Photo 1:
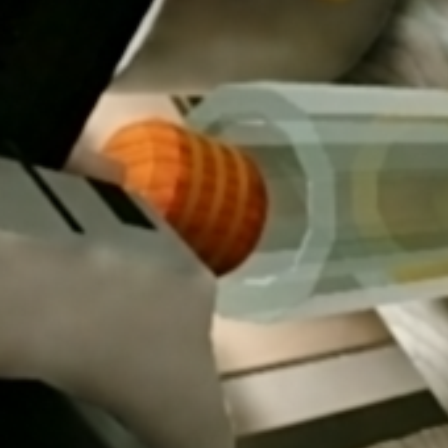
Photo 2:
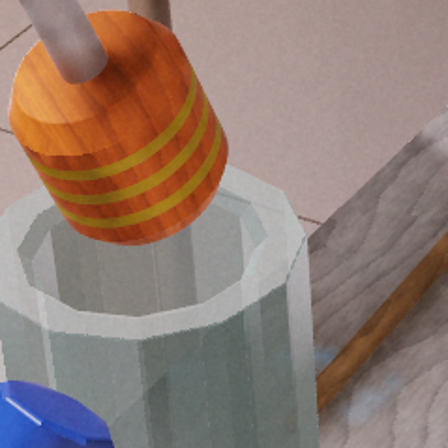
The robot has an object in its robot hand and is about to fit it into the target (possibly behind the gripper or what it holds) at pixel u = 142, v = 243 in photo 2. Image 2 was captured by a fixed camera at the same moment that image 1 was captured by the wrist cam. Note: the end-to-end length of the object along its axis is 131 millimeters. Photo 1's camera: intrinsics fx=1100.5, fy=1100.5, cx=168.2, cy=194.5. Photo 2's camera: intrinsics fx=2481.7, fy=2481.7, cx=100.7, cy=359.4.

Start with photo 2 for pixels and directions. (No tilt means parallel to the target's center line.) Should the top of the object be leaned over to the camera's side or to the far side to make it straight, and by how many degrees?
To the far side, 12 degrees.
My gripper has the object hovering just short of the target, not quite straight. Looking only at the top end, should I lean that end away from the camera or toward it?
Away from the camera.
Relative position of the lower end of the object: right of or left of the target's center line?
right
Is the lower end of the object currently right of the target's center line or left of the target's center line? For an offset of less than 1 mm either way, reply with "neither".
right
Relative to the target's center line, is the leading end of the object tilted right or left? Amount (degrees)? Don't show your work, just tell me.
17 degrees right
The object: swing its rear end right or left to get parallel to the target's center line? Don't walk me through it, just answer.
right
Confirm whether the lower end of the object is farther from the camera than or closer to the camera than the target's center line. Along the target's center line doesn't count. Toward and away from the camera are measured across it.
farther
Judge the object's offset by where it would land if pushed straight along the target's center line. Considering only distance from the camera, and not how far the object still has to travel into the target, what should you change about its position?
Move it closer to the camera
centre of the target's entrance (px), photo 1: [241, 203]
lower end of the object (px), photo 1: [230, 221]
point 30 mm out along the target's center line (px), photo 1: [120, 210]
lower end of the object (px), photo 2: [152, 189]
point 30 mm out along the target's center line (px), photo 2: [122, 61]
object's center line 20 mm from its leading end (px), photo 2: [100, 95]
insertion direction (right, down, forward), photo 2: [0.10, 0.80, 0.59]
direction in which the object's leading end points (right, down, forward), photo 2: [0.37, 0.60, 0.70]
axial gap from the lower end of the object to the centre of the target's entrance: 6 mm
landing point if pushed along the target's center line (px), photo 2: [156, 226]
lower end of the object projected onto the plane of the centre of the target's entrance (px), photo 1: [254, 219]
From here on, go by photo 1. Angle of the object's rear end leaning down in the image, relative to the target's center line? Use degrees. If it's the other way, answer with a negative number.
-19
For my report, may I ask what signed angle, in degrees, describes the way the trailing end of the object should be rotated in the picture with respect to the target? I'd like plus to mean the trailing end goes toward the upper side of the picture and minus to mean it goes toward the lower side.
-19°
